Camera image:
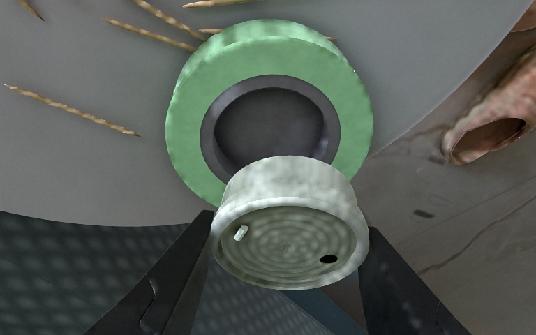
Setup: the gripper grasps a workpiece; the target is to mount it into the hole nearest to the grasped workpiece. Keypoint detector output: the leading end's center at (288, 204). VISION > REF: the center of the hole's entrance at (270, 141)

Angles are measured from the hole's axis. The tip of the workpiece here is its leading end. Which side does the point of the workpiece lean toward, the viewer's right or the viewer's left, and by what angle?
The viewer's right, 7.3°

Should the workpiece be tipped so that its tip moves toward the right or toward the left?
Its tip should move toward the left.

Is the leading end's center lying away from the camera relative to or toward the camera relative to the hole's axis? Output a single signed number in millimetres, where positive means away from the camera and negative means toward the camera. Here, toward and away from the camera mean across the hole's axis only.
+1

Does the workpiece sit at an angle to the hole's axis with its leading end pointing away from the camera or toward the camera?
toward

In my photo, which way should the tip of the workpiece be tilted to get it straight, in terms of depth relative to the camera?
Away from the camera

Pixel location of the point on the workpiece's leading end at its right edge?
(355, 200)

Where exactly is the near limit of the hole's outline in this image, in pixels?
(262, 88)

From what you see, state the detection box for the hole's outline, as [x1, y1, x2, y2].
[212, 87, 328, 187]

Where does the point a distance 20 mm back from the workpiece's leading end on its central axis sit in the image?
(288, 251)

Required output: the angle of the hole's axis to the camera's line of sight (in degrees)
31.8°

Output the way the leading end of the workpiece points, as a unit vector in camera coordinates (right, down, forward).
[0.04, -0.69, 0.72]

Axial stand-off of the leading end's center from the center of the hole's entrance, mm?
42 mm

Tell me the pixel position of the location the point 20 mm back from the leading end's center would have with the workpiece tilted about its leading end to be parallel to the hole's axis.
(295, 246)

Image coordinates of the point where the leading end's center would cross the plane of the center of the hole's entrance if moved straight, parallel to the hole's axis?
(278, 142)

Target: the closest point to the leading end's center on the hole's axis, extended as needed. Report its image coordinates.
(279, 203)
